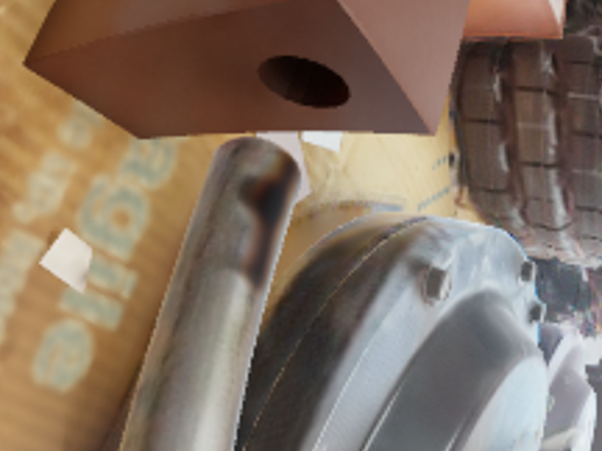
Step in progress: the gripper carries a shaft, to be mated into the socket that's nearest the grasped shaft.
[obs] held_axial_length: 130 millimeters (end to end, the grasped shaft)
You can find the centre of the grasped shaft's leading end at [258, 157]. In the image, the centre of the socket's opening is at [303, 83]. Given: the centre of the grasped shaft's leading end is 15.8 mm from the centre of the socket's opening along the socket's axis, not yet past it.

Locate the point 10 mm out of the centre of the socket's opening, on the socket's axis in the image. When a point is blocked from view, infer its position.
[285, 132]
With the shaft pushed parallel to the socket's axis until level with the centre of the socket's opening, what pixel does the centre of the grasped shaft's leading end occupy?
[288, 76]
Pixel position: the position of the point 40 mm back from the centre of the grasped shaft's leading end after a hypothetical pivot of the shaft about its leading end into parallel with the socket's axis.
[172, 400]
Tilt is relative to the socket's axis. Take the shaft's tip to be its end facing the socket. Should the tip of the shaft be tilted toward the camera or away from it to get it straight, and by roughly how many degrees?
Toward the camera, 16°
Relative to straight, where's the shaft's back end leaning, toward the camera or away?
It's leaning toward the camera.
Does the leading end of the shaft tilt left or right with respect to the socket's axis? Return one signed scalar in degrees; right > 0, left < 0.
-4
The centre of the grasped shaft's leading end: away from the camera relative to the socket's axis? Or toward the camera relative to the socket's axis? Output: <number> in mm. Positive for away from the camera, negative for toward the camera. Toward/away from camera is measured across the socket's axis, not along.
-0.5
